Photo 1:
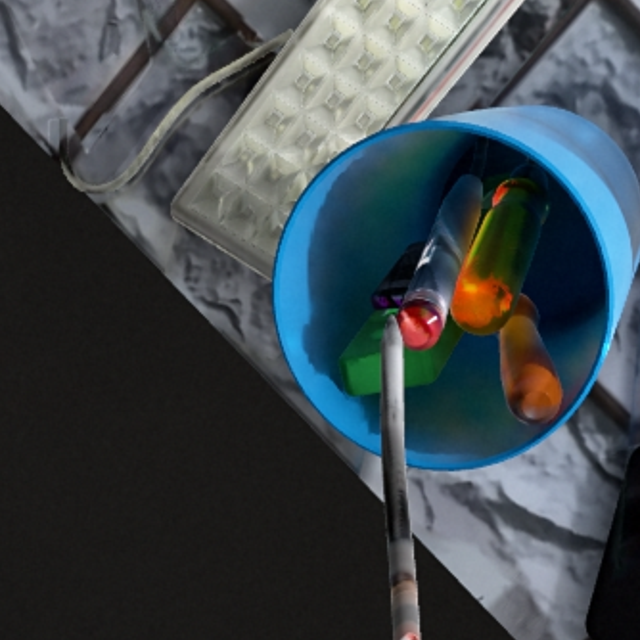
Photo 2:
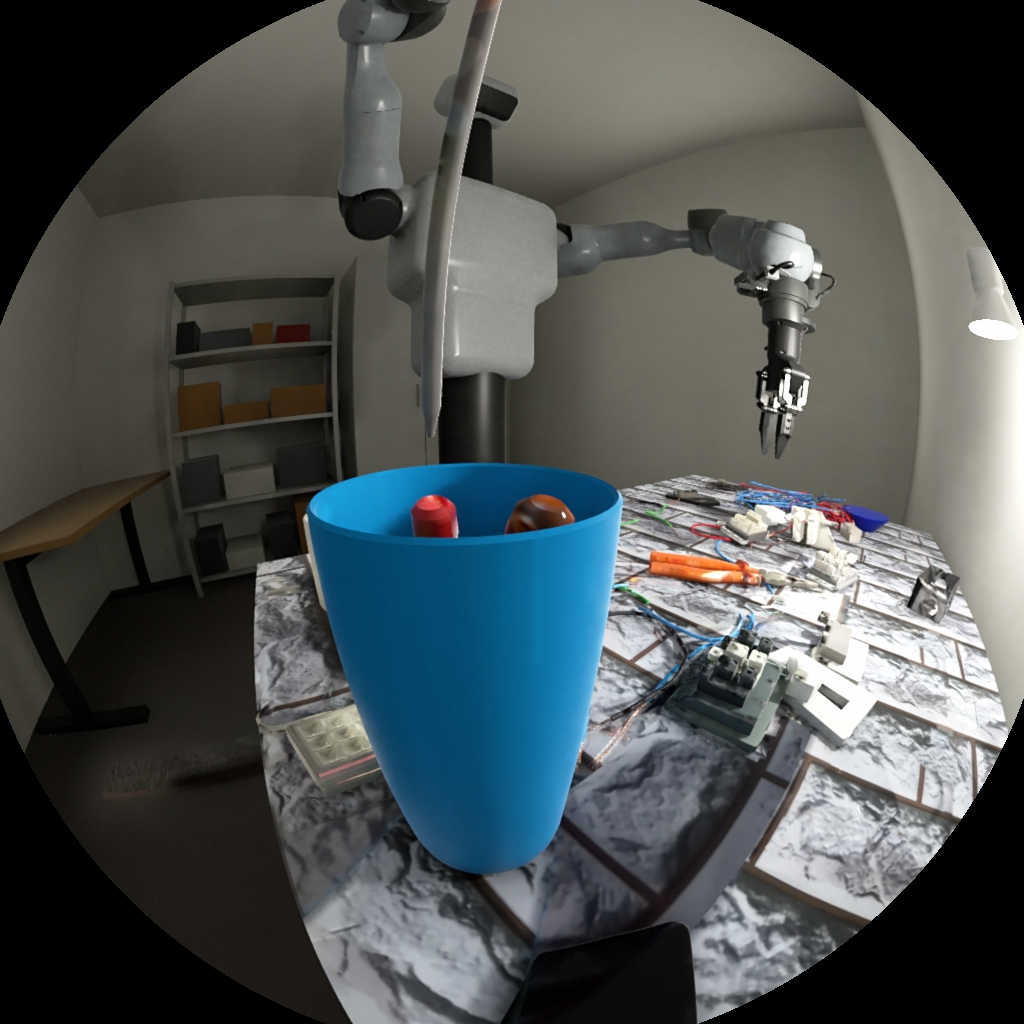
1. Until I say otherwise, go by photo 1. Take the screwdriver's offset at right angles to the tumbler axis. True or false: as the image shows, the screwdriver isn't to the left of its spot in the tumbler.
False
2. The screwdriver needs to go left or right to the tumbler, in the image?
Right
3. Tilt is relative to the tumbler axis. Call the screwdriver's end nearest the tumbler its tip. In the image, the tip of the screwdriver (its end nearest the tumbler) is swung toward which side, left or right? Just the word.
left
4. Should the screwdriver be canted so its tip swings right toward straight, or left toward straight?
Right
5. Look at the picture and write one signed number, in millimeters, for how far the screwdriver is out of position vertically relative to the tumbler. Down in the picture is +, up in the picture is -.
+2 mm
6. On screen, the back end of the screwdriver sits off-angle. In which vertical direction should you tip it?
Up
